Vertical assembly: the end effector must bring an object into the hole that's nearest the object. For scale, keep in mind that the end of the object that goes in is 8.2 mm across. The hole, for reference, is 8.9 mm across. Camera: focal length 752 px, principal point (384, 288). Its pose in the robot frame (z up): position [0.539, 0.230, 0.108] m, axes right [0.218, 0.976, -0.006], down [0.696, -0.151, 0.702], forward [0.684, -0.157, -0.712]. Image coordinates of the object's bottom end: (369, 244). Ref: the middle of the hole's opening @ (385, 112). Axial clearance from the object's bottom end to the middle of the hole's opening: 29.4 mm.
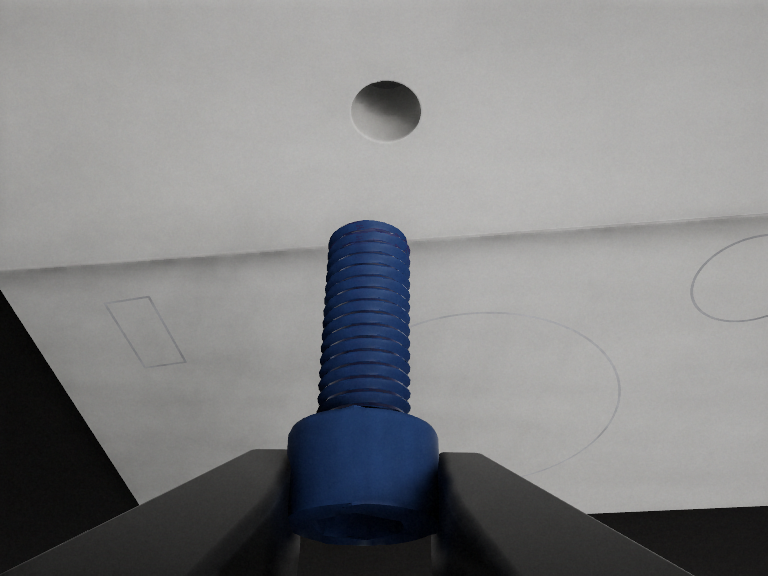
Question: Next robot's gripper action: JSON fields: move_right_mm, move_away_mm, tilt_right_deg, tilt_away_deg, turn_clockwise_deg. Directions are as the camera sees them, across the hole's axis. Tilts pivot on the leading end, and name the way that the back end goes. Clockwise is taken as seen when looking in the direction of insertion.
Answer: {"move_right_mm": 1.6, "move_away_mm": 2.8, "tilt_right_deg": 0, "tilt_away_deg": -13, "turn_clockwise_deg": 0}
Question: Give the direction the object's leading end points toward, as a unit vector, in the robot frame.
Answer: [-0.22, 0.05, -0.97]
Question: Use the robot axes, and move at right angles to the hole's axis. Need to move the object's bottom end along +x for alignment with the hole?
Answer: Yes
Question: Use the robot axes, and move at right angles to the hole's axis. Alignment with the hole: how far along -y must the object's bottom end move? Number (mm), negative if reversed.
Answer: -0.9
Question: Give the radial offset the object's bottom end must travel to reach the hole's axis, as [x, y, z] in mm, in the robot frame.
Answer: [3.1, 0.9, 0.0]
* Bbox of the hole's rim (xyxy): [351, 81, 420, 141]
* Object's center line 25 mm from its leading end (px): (363, 488)
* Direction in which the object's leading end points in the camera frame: [0.01, -0.85, 0.53]
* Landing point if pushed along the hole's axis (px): (373, 93)
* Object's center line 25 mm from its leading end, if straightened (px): (362, 457)
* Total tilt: 13°
